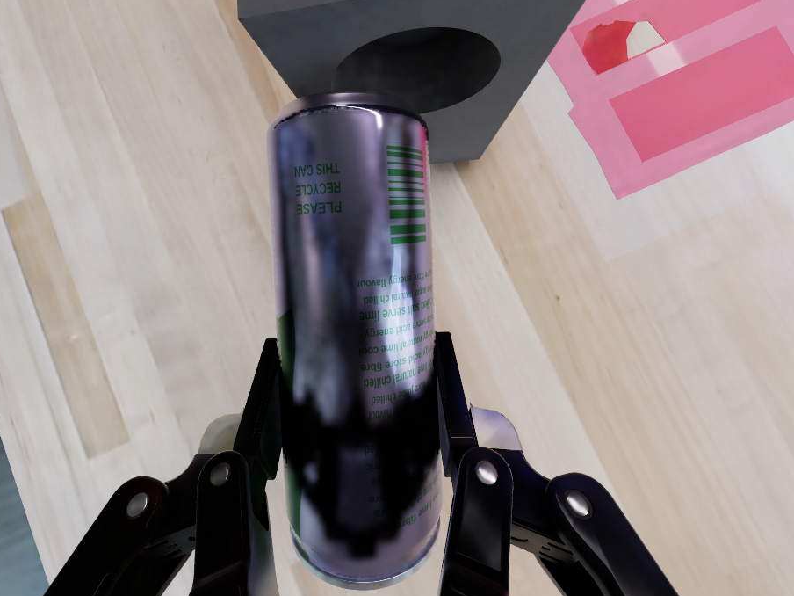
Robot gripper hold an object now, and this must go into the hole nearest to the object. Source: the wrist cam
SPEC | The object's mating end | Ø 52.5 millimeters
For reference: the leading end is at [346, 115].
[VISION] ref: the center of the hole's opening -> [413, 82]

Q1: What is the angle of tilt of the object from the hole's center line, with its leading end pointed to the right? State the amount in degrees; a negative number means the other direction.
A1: 1
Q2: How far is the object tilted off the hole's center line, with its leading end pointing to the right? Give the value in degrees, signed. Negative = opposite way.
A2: 1
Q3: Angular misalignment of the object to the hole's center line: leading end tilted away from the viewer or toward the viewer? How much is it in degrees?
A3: 5° toward
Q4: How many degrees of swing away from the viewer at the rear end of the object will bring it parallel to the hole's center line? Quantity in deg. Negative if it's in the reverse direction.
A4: -5
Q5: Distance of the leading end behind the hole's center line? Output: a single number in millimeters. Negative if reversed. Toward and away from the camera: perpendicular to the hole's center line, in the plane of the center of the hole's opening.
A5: -3.2
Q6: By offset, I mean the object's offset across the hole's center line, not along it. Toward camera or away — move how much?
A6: 3.2 mm away from the camera.
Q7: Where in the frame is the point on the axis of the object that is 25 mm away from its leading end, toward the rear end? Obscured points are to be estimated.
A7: [349, 191]
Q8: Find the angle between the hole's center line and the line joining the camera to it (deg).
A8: 63
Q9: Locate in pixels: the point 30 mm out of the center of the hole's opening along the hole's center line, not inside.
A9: [419, 169]
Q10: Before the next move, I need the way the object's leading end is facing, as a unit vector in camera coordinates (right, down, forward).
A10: [-0.04, -1.00, -0.03]
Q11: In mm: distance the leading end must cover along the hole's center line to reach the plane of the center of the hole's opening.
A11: 10.6 mm
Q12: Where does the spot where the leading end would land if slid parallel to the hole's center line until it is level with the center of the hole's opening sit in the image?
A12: [344, 84]
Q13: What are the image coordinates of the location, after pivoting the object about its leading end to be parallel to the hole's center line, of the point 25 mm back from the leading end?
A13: [350, 190]
